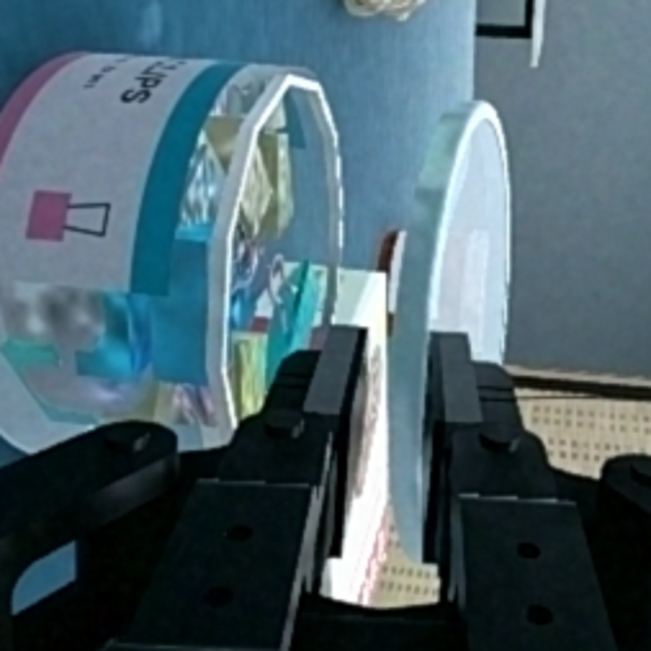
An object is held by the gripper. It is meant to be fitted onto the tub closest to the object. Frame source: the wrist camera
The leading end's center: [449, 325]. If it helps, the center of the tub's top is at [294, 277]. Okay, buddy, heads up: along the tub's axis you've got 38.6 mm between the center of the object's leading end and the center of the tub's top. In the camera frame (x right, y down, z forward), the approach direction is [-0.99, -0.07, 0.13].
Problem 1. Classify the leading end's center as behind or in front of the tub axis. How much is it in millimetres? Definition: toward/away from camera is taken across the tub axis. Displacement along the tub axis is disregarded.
Hard to tell from this view: probably between 12.0 mm in front and 2.0 mm in front. I'd look again from closer, or from another side.
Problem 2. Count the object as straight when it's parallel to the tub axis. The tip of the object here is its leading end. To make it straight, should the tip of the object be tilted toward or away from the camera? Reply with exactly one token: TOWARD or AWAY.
TOWARD
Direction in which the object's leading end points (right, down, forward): [-0.97, -0.06, 0.22]
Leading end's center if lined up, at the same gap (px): [454, 290]
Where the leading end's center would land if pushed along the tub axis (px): [285, 311]
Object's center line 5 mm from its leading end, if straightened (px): [471, 327]
